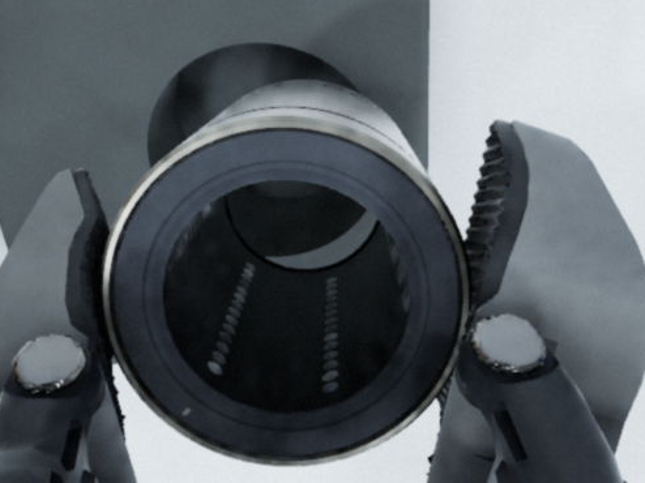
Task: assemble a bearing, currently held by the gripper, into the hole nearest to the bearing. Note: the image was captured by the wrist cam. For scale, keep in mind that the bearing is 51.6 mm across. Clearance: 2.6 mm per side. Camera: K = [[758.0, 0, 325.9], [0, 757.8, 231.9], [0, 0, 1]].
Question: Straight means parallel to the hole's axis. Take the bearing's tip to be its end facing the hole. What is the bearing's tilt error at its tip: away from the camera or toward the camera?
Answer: The tip is off by 17° away from the camera.
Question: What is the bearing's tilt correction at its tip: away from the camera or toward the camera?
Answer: The tip needs 17° toward the camera.
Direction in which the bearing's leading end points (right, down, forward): [0.01, -0.26, 0.96]
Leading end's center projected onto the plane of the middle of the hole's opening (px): (309, 168)
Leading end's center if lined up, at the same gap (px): (257, 184)
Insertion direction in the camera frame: [0.06, -0.53, 0.85]
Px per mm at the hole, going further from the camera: 3.7
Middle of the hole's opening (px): (264, 158)
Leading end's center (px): (304, 195)
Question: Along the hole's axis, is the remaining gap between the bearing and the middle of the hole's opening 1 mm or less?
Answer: No
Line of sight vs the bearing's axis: 13 deg
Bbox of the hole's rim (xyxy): [148, 42, 382, 256]
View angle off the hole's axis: 27 deg
